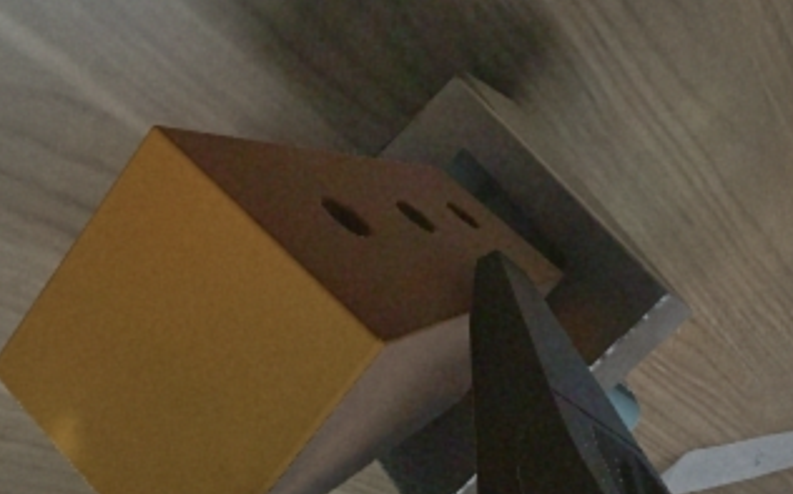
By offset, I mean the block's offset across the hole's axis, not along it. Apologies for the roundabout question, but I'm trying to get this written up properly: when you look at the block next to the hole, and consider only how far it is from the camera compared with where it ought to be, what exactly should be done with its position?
Move it farther from the camera

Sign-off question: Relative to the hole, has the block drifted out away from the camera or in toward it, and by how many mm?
In toward the camera, 3.7 mm

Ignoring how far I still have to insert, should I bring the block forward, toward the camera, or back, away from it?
I should bring it back.

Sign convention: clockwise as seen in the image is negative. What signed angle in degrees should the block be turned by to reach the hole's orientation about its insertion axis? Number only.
-5

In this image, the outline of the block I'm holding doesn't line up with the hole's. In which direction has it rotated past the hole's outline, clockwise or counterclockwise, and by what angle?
Counterclockwise, 5°.

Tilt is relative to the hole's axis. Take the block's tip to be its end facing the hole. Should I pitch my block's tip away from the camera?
No.

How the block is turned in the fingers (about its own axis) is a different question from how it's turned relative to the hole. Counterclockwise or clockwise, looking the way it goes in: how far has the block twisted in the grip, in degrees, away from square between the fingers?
counterclockwise, 25 degrees

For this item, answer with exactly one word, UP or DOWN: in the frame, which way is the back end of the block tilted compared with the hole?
DOWN

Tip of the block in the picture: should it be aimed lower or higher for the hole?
lower

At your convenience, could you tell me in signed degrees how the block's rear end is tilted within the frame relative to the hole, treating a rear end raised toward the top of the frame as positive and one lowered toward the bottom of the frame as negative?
-10°

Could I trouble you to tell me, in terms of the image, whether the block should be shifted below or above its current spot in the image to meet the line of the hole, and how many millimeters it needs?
Above, 6.3 mm

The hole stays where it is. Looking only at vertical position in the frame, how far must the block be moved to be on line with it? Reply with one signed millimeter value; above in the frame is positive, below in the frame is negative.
+6.3 mm

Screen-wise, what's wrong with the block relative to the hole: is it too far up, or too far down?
It's too far down on the screen.
